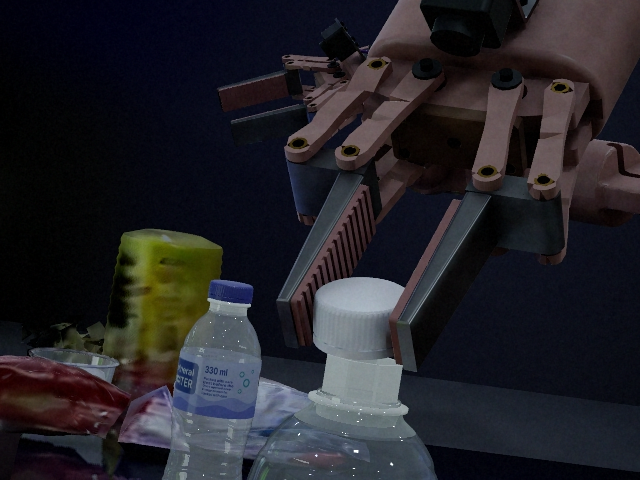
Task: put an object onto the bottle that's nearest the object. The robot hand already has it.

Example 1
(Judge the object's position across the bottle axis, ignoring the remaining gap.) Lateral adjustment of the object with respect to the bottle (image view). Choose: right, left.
Right
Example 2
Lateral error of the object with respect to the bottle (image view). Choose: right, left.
Left
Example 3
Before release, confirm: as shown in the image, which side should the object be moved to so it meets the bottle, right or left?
Right
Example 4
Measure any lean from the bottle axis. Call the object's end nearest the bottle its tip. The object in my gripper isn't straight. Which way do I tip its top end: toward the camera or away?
Away from the camera.
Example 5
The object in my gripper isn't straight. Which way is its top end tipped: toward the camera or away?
Toward the camera.
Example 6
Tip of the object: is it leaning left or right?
Right.
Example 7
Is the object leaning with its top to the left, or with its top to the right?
Top to the left
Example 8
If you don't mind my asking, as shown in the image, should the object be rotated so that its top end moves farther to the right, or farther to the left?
Its top end should move 7° farther to the right.
